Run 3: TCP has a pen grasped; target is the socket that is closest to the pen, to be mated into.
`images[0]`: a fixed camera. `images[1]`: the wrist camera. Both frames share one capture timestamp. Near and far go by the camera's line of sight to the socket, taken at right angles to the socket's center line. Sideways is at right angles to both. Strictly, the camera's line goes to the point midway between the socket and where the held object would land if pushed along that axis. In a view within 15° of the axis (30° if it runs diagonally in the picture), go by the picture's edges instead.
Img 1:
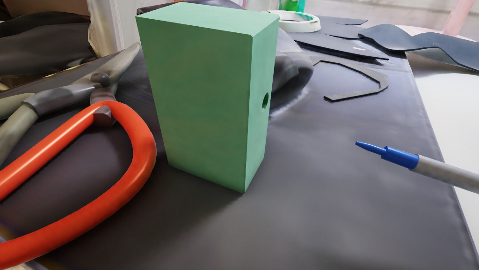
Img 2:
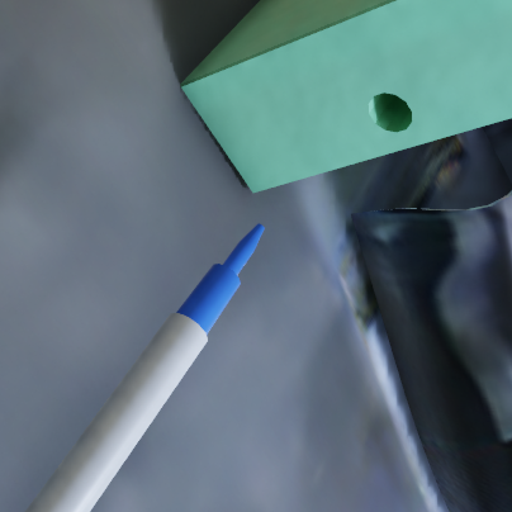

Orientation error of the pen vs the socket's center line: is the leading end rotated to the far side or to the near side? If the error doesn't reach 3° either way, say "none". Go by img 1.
Near side
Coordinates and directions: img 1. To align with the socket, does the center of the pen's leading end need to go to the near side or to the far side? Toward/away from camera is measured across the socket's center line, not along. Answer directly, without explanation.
Far side
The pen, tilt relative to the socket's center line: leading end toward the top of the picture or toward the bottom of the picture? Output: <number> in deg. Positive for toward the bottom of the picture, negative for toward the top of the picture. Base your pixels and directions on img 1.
-4
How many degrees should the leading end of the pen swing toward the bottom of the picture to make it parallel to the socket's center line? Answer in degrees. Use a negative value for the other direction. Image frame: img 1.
+4
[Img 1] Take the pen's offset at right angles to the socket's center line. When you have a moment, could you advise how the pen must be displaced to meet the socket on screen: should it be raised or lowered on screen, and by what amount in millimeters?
Raised, 5.9 mm
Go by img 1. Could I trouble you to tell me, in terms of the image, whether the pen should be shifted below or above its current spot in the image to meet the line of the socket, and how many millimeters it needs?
Above, 5.9 mm
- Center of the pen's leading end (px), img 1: (355, 142)
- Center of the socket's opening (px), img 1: (265, 102)
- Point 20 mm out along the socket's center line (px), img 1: (319, 115)
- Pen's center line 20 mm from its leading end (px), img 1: (420, 164)
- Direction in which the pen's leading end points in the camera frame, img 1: [-0.93, -0.33, 0.17]
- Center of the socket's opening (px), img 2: (390, 112)
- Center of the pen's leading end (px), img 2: (260, 226)
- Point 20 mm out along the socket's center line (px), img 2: (340, 189)
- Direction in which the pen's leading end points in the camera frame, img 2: [0.49, -0.62, 0.62]
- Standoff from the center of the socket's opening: 3.36 cm
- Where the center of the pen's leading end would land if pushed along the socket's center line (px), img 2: (355, 93)
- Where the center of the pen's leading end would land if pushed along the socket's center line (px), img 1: (259, 117)
